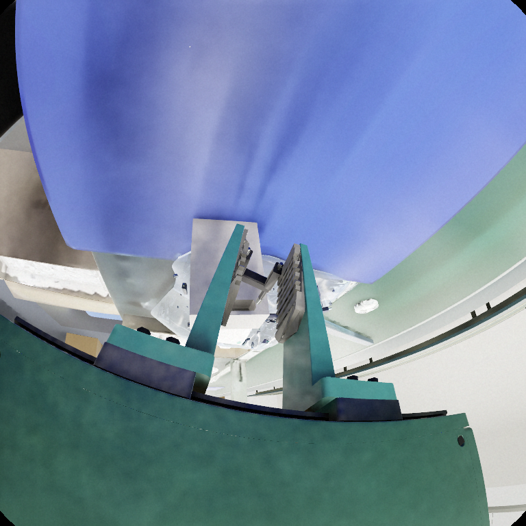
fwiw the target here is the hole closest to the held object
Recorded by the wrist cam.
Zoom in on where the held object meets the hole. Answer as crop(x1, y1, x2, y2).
crop(190, 230, 290, 330)
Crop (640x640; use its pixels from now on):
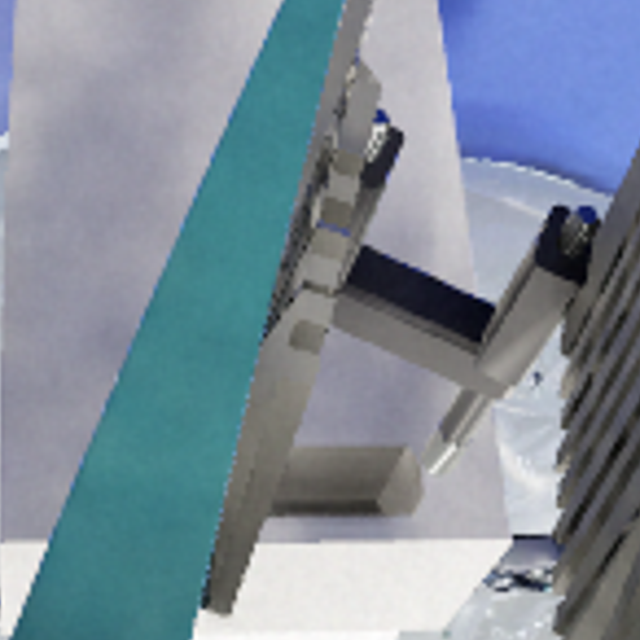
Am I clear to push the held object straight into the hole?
Not yet. Twist the held object 27° counterclockwise, as seen from its rear end. Move the held object 2.5 mm left. Then push it straight in.
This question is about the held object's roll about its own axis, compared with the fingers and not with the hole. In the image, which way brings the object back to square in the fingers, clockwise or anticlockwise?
anticlockwise
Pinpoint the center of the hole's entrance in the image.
(306, 480)
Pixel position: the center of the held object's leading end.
(355, 428)
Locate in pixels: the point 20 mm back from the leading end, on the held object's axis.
(398, 338)
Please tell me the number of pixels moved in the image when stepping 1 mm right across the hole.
8.7
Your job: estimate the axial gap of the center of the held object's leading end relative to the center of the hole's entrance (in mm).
16.4
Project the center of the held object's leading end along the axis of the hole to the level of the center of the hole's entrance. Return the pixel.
(327, 486)
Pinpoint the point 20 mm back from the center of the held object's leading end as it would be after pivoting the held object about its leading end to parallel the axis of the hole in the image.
(395, 342)
